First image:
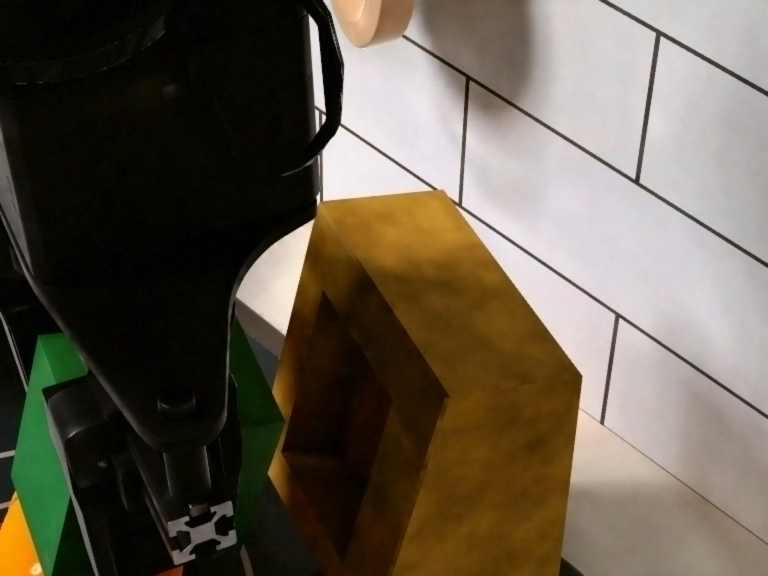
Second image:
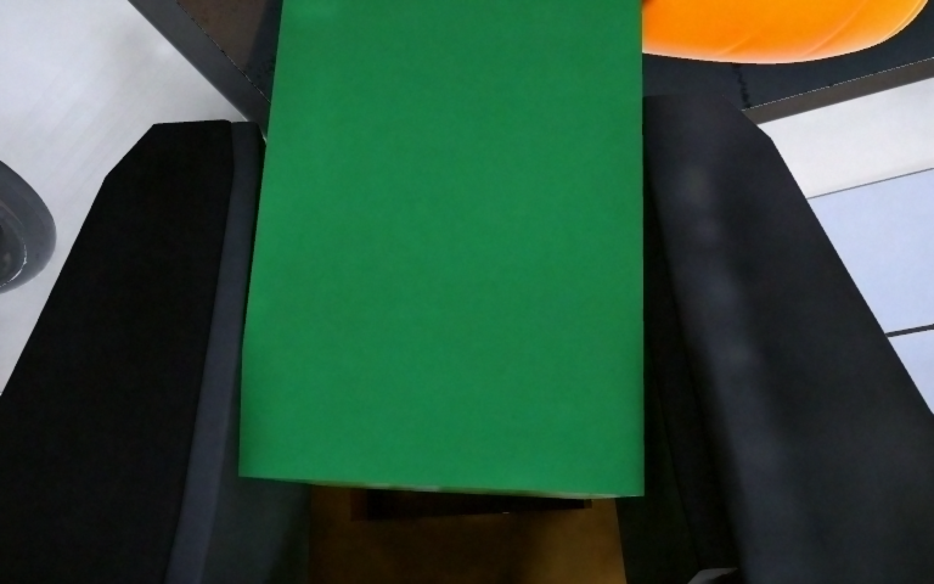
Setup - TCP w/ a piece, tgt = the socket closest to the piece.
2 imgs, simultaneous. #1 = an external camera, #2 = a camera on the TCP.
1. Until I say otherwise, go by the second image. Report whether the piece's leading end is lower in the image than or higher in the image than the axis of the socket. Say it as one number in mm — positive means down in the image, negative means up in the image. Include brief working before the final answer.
Leading end at (468, 317), socket at (462, 349)
Gap along the axis ≈ 18.8 mm
Pushed straight in, it lands at (476, 349)
Its miss has a component of 0.3 px up in the image
Scale that way ≈ 7.42 px/mm
Offset = 0.3 / 7.42 = 0.0 mm
Answer: 0.0

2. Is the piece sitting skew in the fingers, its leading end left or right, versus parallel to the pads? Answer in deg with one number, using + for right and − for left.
0

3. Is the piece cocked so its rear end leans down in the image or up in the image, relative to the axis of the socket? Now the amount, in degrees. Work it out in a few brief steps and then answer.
Leading end at (468, 317)
30 mm back along its center line: (454, 229)
If it were straight, that would be at (448, 227)
The difference has a component of 2.2 px down in the image
At about 12.55 px/mm, that's 2.2 / 12.55 = 0.2 mm
Its rear end leans asin(0.2 / 30) = 0° that way
Answer: 0 degrees

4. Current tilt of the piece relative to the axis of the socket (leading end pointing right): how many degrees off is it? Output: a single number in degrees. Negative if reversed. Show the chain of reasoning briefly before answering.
Leading end at (468, 317)
30 mm back along its center line: (454, 229)
If it were straight, that would be at (448, 227)
The difference has a component of 6.5 px right
At about 13.21 px/mm, that's 6.5 / 13.21 = 0.5 mm
Its rear end leans asin(0.5 / 30) = 1° that way, so its leading end points left
Answer: -1

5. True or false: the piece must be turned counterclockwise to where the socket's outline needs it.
True
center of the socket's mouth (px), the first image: (333, 428)
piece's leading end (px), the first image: (237, 436)
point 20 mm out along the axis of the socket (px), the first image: (234, 444)
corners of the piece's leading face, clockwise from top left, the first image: (235, 313), (285, 421), (239, 555), (194, 448)
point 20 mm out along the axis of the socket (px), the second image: (451, 315)
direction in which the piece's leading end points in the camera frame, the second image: [0.04, 0.25, 0.97]
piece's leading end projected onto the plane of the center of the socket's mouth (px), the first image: (329, 421)
